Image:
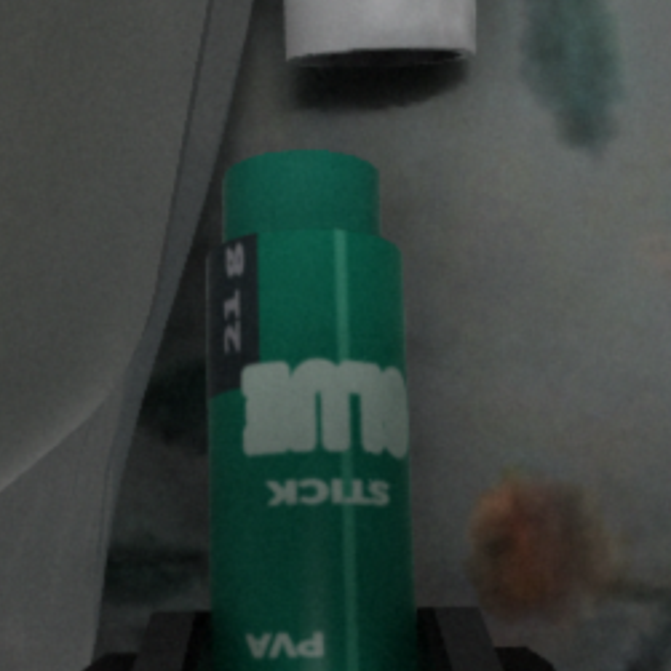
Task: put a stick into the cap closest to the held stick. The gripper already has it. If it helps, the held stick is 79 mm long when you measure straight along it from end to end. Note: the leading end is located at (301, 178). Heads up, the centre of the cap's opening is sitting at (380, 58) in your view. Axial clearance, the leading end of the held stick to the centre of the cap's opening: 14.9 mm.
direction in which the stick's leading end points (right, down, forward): [-0.02, -0.99, 0.17]
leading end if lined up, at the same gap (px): (382, 176)
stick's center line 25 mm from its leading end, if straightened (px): (307, 379)

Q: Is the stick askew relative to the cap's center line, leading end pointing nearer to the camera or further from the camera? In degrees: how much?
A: 20.0 deg further

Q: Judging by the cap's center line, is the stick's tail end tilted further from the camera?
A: no

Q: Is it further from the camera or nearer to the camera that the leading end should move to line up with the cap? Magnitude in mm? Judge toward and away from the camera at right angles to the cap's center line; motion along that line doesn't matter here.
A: Can't tell exactly from this view: somewhere between 7.0 mm further and 21.0 mm further. I'd look again from closer, or from another side.
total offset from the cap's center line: 14.2 mm
